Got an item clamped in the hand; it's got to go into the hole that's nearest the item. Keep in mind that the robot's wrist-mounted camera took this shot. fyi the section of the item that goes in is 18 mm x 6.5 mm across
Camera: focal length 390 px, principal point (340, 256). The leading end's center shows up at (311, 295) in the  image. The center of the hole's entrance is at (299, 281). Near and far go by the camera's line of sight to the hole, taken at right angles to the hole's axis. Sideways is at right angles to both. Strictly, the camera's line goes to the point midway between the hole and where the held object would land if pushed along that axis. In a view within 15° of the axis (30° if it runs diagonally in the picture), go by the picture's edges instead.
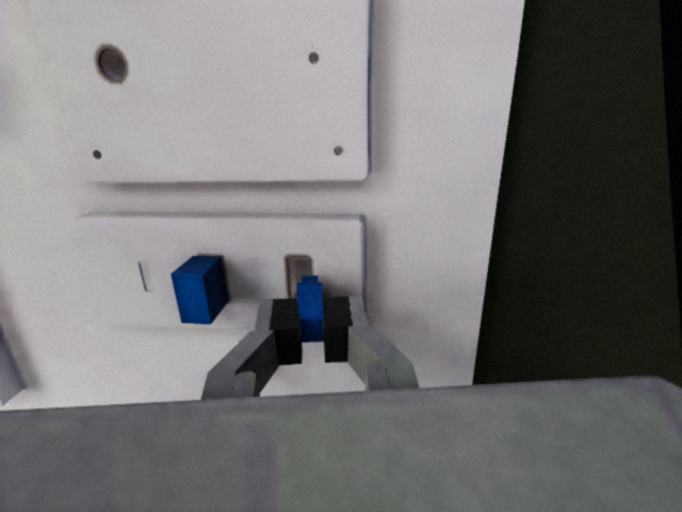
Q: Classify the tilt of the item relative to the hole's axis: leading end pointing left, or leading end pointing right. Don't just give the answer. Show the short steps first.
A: Leading end at (311, 295)
20 mm back along its center line: (311, 322)
If it were straight, that would be at (301, 322)
The difference has a component of 9.1 px right
At about 2.82 px/mm, that's 9.1 / 2.82 = 3.2 mm
Its tail end leans asin(3.2 / 20) = 9° that way, so its leading end points left
Answer: left
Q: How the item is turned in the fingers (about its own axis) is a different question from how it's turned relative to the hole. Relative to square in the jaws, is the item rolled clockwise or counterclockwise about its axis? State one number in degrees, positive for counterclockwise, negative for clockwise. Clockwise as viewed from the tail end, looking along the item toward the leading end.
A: 1
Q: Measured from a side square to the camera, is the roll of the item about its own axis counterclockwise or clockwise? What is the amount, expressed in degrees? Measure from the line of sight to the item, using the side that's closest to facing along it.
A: 3° counterclockwise
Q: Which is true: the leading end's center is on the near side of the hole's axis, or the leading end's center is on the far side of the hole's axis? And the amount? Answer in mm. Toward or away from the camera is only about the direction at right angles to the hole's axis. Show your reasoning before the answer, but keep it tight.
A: Leading end at (311, 295), hole at (299, 281)
Gap along the axis ≈ 2.1 mm
Pushed straight in, it lands at (311, 293)
Its miss has a component of 6.4 px to the far side
Scale that way ≈ 2.17 px/mm
Offset = 6.4 / 2.17 = 2.9 mm
Answer: 2.9 mm to the far side
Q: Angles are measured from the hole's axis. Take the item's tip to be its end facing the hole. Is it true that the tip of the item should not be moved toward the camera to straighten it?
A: No
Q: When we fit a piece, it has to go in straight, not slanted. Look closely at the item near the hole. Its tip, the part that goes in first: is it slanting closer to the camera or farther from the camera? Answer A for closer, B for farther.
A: B
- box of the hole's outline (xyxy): [286, 257, 311, 303]
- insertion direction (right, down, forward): [0.10, -0.38, 0.92]
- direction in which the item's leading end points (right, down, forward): [-0.07, -0.38, 0.92]
